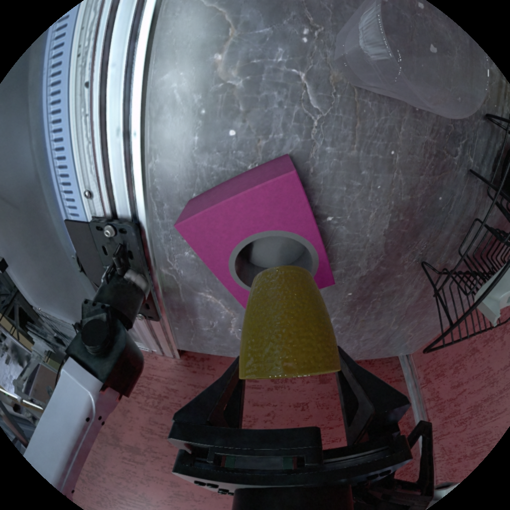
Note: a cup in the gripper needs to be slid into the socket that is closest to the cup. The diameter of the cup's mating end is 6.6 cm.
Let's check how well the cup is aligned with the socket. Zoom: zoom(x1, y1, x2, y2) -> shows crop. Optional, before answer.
zoom(200, 200, 410, 410)
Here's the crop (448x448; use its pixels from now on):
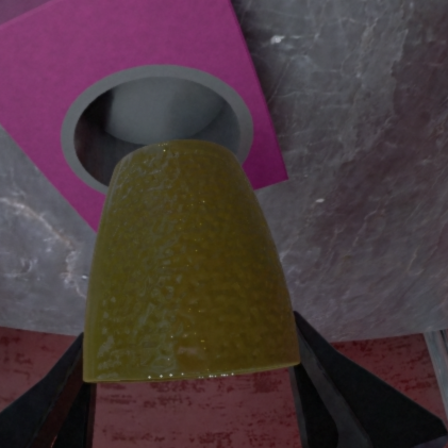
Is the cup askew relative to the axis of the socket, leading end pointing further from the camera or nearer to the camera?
nearer
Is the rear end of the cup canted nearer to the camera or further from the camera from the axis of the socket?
further
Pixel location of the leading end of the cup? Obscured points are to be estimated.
(176, 170)
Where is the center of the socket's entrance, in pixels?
(157, 144)
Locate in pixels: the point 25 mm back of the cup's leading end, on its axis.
(181, 229)
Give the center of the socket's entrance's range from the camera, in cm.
19.0 cm
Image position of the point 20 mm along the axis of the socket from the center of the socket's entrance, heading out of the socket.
(159, 180)
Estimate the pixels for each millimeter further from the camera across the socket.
1.7
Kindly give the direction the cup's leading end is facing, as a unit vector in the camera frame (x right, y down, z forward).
[-0.02, -0.82, 0.57]
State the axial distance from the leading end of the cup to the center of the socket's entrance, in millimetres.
15
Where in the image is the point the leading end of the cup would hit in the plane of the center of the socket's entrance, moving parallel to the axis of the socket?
(173, 144)
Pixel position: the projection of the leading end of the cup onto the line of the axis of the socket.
(159, 171)
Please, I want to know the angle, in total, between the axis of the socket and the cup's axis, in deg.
15
